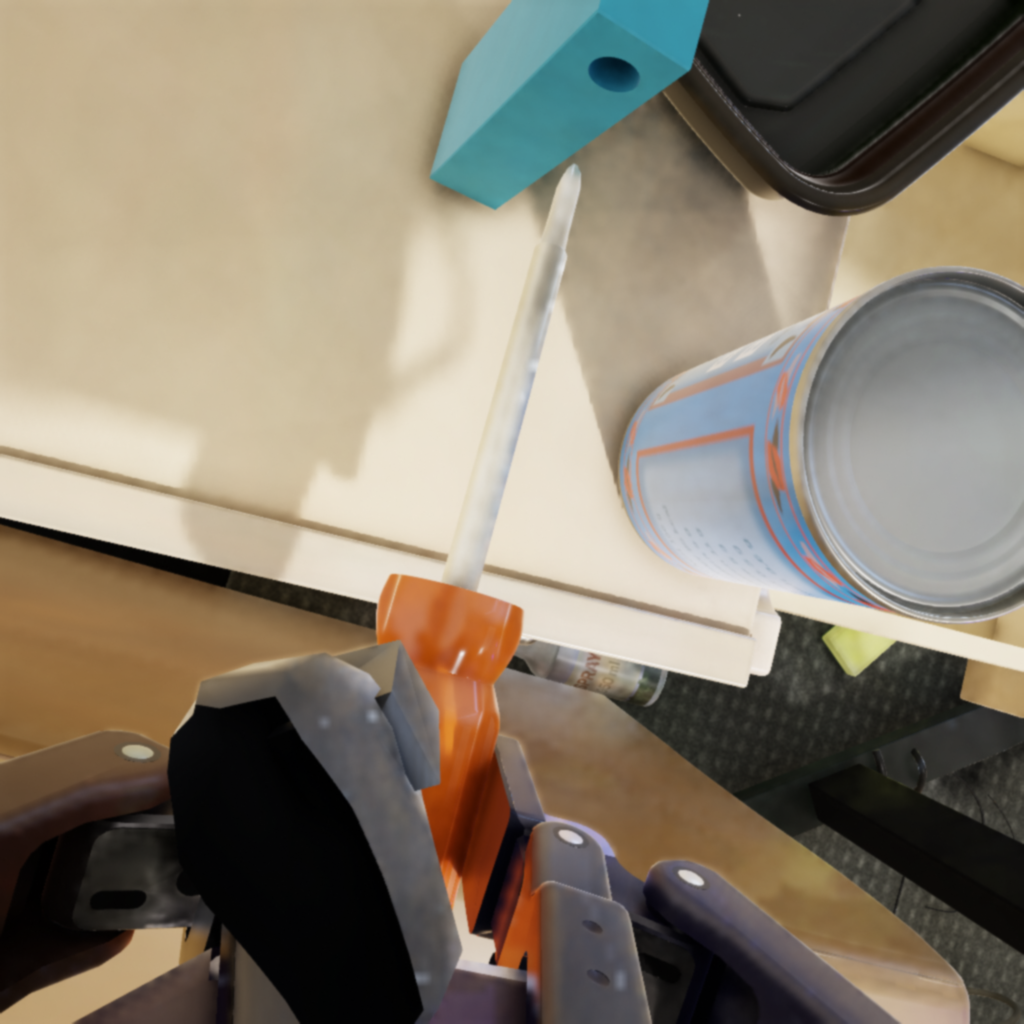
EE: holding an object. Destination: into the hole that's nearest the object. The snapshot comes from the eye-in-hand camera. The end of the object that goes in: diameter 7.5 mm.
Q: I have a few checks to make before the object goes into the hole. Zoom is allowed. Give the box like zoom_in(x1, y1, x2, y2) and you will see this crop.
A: zoom_in(460, 60, 770, 370)
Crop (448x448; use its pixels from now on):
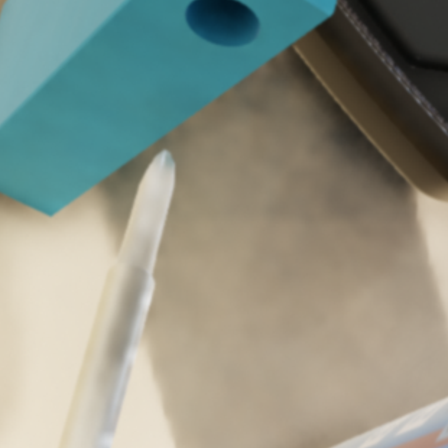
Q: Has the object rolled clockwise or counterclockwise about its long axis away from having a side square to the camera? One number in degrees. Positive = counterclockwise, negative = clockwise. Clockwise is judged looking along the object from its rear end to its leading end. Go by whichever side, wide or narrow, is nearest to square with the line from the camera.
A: -11
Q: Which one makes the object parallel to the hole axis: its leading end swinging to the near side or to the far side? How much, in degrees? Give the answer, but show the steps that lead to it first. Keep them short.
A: If it were straight, the object would be seen about 62° from end-on
It's seen about 55° from end-on
Its rear end leans 62 - 55 = 7° to the near side, so its leading end points to the far side
Answer: 7° to the near side
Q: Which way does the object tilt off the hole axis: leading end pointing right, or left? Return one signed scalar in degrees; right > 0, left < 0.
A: 0
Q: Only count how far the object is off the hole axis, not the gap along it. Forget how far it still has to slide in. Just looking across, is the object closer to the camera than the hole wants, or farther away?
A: farther away
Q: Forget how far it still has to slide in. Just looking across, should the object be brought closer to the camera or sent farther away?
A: closer
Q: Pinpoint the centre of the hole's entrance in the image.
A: [222, 21]
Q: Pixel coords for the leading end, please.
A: [165, 152]
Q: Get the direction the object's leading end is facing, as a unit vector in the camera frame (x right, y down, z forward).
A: [0.25, -0.95, 0.20]
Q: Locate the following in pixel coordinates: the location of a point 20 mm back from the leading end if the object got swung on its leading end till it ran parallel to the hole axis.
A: [132, 273]
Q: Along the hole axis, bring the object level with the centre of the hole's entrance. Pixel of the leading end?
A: [199, 28]
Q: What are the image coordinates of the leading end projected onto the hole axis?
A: [188, 147]
